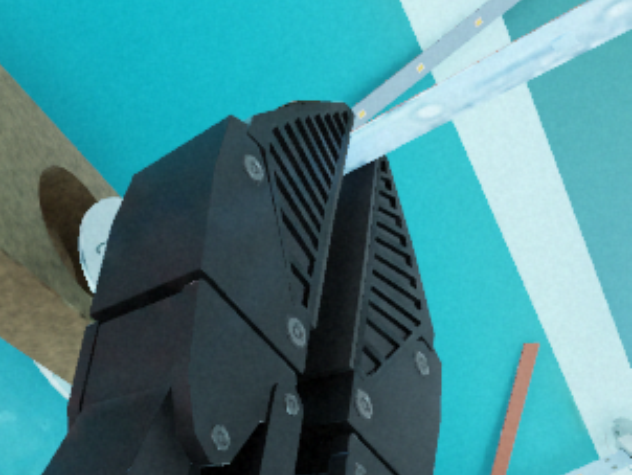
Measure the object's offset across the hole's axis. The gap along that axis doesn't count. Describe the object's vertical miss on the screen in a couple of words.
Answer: Too far down
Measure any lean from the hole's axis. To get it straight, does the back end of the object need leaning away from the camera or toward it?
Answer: Away from the camera
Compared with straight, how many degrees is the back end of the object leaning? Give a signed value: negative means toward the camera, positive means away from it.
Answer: -18°
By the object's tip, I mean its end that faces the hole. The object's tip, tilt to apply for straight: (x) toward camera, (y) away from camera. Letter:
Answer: x
